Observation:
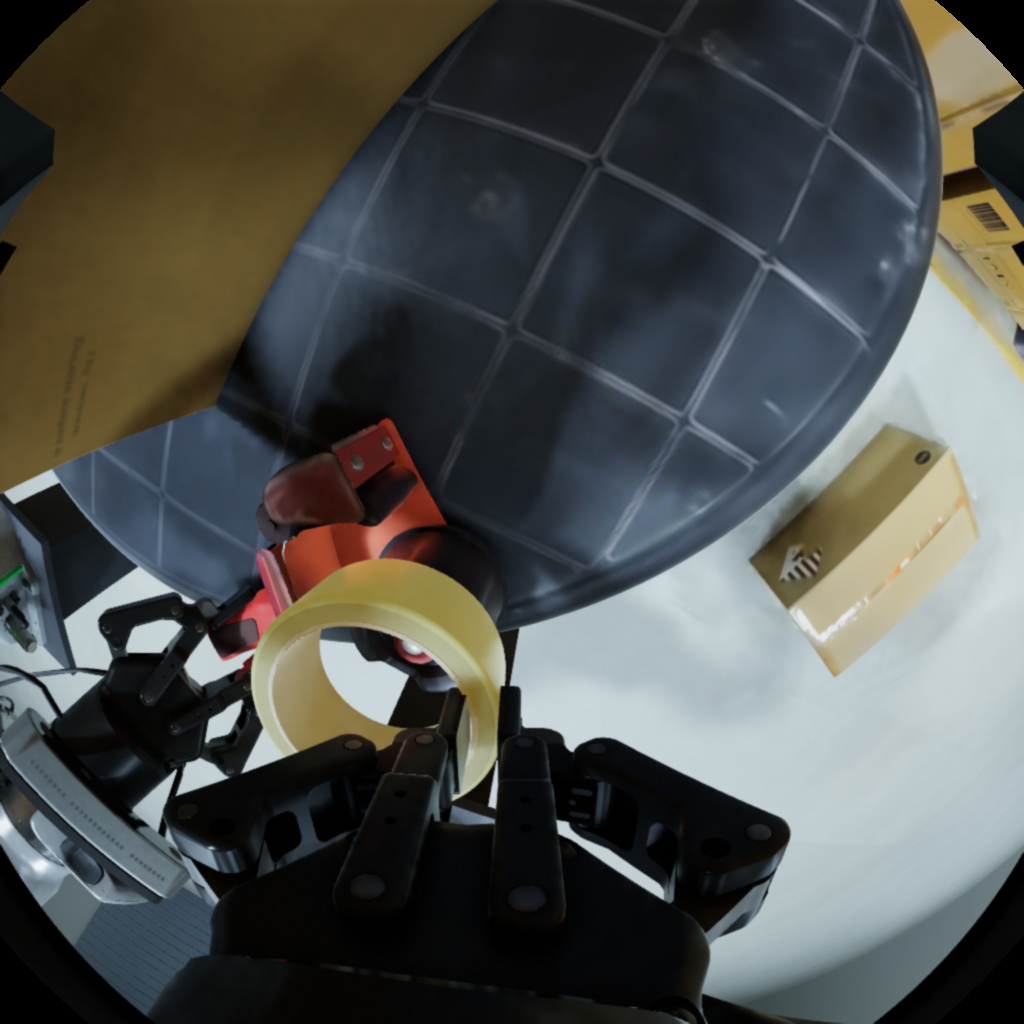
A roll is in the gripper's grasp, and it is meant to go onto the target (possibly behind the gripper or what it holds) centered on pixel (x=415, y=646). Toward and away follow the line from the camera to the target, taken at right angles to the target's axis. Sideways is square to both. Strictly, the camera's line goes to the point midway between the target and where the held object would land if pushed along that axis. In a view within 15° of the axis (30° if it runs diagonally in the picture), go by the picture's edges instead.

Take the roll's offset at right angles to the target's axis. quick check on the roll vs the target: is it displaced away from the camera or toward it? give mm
toward the camera, 2.6 mm
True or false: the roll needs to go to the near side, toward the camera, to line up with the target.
False
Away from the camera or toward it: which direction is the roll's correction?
Away from the camera.
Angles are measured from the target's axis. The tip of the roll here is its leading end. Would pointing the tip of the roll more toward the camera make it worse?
No
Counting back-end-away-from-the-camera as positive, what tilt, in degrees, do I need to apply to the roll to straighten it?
13 degrees
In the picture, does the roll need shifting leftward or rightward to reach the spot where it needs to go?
It needs shifting rightward.
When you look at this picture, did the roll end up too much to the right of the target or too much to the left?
left
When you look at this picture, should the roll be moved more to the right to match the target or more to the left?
right
